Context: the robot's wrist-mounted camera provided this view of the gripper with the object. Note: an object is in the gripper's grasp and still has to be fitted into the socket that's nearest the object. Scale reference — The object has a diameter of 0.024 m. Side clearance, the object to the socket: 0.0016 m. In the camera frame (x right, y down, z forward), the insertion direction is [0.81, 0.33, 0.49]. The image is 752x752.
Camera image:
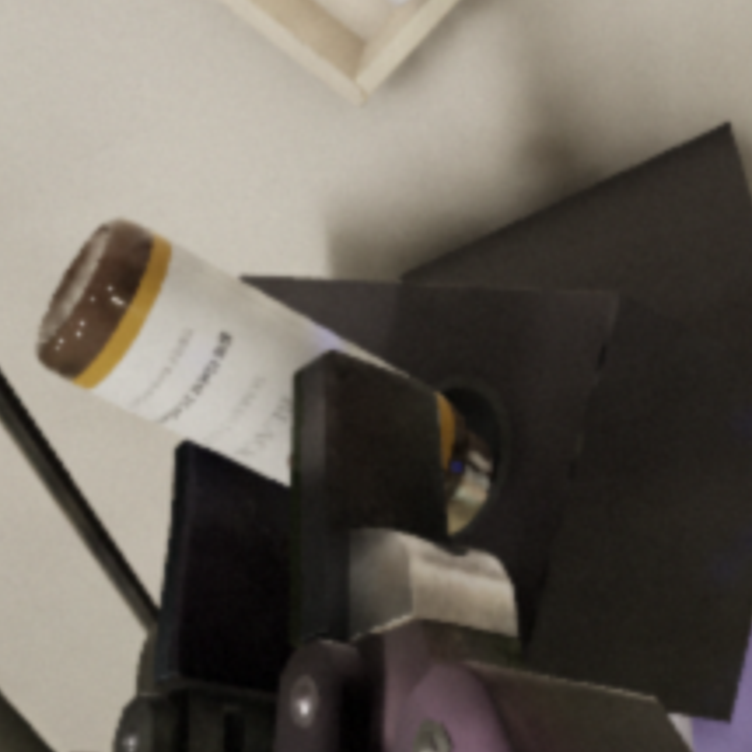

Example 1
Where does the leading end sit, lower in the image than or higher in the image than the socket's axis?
Lower

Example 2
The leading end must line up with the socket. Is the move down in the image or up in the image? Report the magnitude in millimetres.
Up, 4.5 mm

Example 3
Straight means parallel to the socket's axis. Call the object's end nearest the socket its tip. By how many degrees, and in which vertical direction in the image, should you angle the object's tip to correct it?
9° up

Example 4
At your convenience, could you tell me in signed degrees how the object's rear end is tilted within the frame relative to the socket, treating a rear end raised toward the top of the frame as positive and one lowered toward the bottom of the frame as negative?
+9°

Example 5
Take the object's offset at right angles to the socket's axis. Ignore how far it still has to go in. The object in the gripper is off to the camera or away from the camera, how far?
To the camera, 16.8 mm.

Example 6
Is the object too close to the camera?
Yes.

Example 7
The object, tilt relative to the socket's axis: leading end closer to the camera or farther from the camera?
Closer

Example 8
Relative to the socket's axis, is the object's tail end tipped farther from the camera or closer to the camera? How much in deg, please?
Farther, 5 degrees

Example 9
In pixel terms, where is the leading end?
x=453, y=483

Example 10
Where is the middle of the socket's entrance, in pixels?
x=448, y=455

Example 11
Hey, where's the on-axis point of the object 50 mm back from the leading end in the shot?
x=205, y=354

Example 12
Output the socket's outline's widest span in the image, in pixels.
143 px

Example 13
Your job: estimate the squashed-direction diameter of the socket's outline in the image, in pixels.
95 px

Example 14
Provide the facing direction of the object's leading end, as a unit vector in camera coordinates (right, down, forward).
[0.79, 0.47, 0.39]

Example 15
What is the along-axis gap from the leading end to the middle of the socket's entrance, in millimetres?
11.9 mm

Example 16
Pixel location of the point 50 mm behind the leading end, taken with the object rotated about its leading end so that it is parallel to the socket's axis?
x=196, y=406

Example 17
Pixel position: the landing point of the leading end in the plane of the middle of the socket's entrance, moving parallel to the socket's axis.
x=503, y=498
